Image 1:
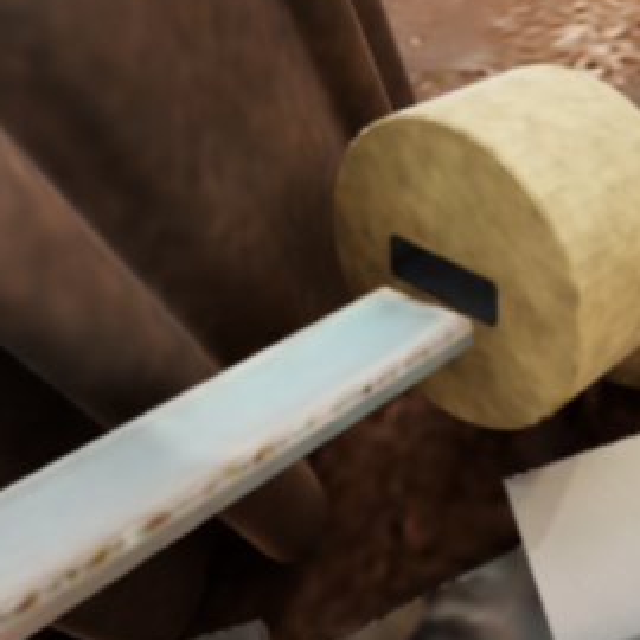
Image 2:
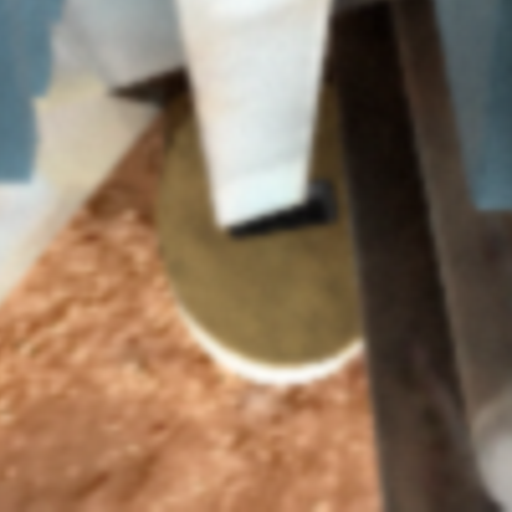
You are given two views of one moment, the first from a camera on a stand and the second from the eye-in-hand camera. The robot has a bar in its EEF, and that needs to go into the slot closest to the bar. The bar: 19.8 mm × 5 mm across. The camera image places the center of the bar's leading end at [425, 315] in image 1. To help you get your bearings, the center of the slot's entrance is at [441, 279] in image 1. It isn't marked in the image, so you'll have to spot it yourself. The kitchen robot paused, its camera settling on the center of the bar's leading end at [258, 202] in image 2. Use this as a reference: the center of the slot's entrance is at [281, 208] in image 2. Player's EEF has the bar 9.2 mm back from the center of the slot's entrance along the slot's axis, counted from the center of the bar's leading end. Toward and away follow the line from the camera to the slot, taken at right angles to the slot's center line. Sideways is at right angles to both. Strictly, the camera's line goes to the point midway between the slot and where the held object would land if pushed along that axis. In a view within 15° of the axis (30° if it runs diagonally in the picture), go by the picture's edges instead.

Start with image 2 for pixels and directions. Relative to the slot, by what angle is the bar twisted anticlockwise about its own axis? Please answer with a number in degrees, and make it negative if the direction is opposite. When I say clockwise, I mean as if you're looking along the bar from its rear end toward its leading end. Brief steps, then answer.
Across its leading end, its midline runs from [215, 215] to [302, 189]
Matched to the slot, that would run from [214, 209] to [303, 194]
So it's rolled about 7° anticlockwise
Answer: 7

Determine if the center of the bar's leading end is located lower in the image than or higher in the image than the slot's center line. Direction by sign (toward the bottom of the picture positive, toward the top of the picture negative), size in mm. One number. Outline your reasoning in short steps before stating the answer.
Leading end at [258, 202], slot at [281, 208]
Gap along the axis ≈ 9.2 mm
Pushed straight in, it lands at [258, 211]
Its miss has a component of 2.3 px toward the bottom of the picture
Scale that way ≈ 5.2 px/mm
Offset = 2.3 / 5.2 = 0.4 mm
Answer: 0.4

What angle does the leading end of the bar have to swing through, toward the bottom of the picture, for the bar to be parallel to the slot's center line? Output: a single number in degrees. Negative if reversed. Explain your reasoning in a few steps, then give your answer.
Leading end at [258, 202]
50 mm back along its center line: [257, 150]
If it were straight, that would be at [262, 143]
The difference has a component of 6.8 px toward the bottom of the picture
At about 6.09 px/mm, that's 6.8 / 6.09 = 1.1 mm
Its rear end leans asin(1.1 / 50) = 1° that way, so its leading end points toward the top of the picture
Answer: 1

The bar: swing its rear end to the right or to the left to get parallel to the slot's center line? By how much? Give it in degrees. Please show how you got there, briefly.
Leading end at [258, 202]
50 mm back along its center line: [257, 150]
If it were straight, that would be at [262, 143]
The difference has a component of 5.4 px to the left
At about 5.38 px/mm, that's 5.4 / 5.38 = 1.0 mm
Its rear end leans asin(1.0 / 50) = 1° that way, so its leading end points to the right
Answer: right, 1 deg

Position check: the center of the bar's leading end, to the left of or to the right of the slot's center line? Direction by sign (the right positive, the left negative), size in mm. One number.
-5.3
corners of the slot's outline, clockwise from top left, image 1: [393, 235], [493, 283], [492, 325], [395, 275]
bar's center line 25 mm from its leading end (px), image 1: [301, 388]
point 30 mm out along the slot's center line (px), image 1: [299, 358]
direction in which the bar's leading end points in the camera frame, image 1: [0.68, -0.34, 0.65]
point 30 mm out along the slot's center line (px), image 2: [286, 177]
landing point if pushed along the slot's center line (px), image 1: [464, 292]

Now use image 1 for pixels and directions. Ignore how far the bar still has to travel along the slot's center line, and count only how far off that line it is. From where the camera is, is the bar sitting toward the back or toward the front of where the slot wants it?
front
